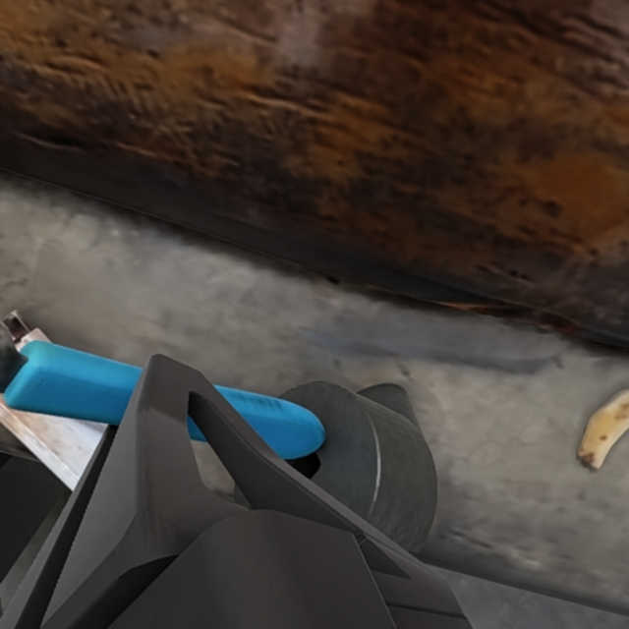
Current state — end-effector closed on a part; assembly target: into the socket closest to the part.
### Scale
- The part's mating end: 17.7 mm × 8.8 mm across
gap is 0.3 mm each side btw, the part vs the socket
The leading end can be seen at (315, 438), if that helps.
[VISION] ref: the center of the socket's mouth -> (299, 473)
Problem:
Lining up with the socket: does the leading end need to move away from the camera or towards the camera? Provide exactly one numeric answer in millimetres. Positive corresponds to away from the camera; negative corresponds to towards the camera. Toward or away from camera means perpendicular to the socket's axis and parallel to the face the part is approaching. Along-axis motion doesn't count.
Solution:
3.4
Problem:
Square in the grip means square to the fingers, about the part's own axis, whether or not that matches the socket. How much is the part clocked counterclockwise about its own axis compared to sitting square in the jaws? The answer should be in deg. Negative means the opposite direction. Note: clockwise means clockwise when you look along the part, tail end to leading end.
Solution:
-1
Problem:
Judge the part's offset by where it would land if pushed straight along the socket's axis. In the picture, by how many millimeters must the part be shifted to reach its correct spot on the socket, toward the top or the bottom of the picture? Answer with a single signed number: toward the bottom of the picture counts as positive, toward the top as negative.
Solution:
+12.4 mm
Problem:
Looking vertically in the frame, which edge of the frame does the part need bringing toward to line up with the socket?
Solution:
The bottom edge
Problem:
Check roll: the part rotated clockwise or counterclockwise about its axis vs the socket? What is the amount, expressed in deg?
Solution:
clockwise, 4°
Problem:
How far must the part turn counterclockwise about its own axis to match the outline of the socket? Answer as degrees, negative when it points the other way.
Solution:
4
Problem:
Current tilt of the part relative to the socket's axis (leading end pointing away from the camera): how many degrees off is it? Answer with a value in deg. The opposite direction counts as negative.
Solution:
7
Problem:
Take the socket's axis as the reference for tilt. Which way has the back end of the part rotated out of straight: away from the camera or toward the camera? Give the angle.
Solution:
Toward the camera, 7°
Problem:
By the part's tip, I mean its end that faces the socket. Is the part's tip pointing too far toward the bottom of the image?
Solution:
No
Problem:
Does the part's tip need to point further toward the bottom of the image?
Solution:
Yes
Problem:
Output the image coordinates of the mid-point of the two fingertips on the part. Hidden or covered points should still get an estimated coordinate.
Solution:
(158, 392)
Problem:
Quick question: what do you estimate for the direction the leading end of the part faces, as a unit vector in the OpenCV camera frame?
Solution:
[0.58, 0.29, 0.76]
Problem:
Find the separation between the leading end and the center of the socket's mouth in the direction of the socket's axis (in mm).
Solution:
1.2 mm
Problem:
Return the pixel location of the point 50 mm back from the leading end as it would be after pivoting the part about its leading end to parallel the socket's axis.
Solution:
(195, 395)
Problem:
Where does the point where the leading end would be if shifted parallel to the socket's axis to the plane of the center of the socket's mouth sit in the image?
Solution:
(317, 439)
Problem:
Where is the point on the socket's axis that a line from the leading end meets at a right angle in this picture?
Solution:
(296, 473)
